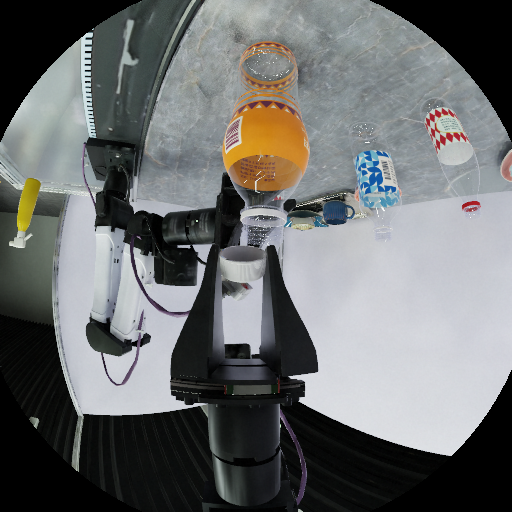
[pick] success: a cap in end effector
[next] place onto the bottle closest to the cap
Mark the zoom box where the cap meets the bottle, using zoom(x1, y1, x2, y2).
zoom(170, 170, 310, 310)
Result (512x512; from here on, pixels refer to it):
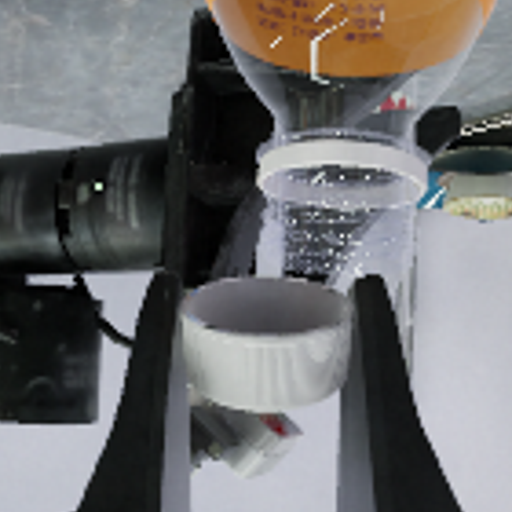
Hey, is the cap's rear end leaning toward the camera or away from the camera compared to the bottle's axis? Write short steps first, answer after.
If it were straight, the cap would be seen about 84° from end-on
It's seen about 111° from end-on
Its rear end leans 111 - 84 = 27° away from the camera, so its leading end points toward the camera
Final answer: away
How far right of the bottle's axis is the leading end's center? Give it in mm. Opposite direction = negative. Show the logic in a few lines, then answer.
Leading end at x=267, y=303, bottle at x=340, y=265
Gap along the axis ≈ 7.0 mm
Pushed straight on, it lands at x=269, y=263
Its miss has a component of 70.6 px left
Scale that way ≈ 5.73 px/mm
Offset = 70.6 / 5.73 = 12.3 mm
Final answer: -12.3
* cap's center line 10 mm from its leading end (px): x=266, y=355
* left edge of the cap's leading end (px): x=182, y=300
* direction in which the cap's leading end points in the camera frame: [0.04, -0.93, -0.37]
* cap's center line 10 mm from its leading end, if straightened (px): x=264, y=360
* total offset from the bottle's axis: 12.4 mm
